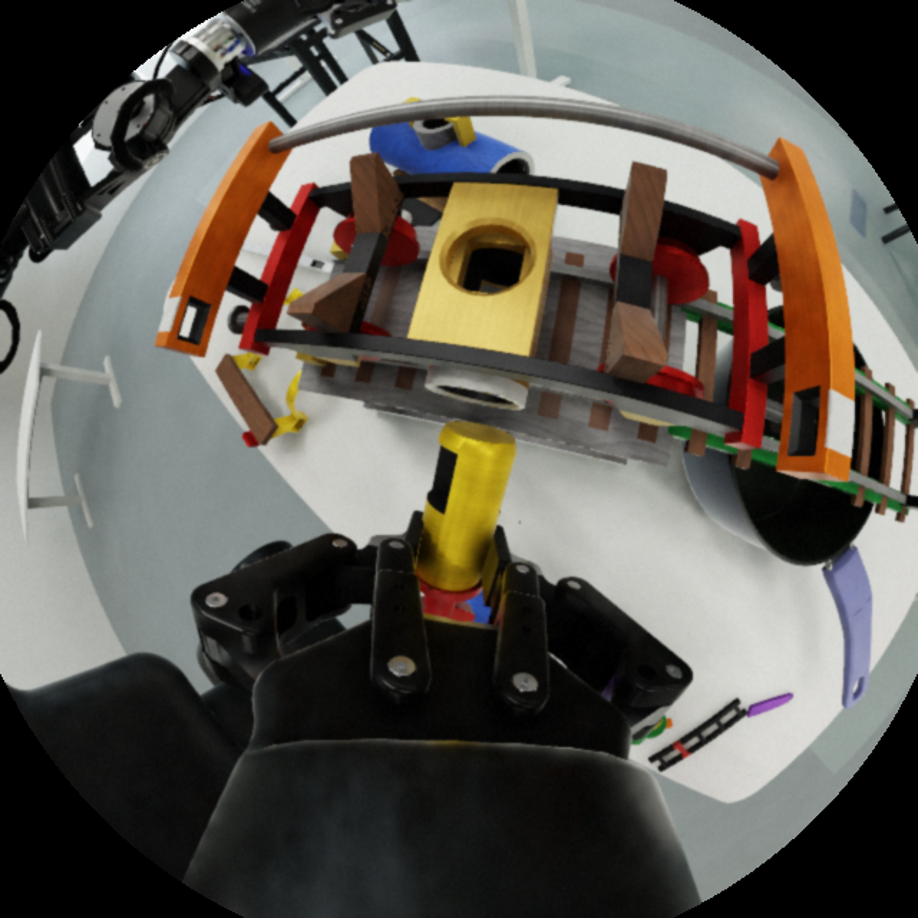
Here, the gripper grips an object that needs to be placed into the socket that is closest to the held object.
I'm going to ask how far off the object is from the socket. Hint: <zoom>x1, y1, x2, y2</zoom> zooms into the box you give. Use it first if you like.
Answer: <zoom>290, 340, 700, 750</zoom>
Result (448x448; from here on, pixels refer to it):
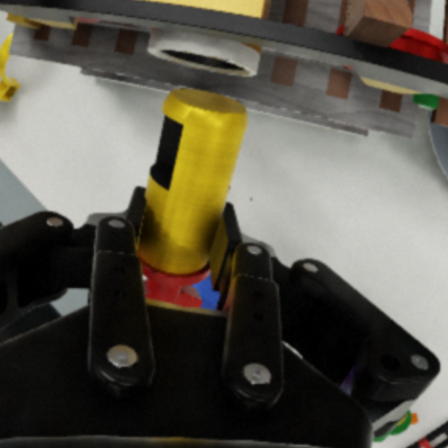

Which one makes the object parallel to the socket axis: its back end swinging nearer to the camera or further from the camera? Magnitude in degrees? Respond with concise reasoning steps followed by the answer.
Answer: If it were straight, the object would be seen about 89° from end-on
It's seen about 103° from end-on
Its back end leans 103 - 89 = 14° further from the camera, so its leading end points nearer to the camera
Answer: 14 deg nearer

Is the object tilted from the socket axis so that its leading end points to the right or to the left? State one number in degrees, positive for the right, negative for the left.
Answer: 1
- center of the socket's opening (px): (201, 61)
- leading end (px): (208, 100)
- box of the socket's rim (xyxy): [155, 49, 247, 73]
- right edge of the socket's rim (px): (248, 72)
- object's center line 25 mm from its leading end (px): (193, 162)
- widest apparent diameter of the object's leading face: 82 px
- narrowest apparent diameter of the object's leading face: 19 px
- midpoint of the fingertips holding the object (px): (179, 213)
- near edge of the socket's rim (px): (201, 55)
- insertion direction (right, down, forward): [0.21, -0.97, -0.07]
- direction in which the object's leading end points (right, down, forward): [0.21, -0.92, -0.32]
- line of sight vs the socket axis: 83 deg
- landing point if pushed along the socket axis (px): (216, 64)
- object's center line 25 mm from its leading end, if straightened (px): (193, 167)
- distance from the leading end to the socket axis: 5.9 mm
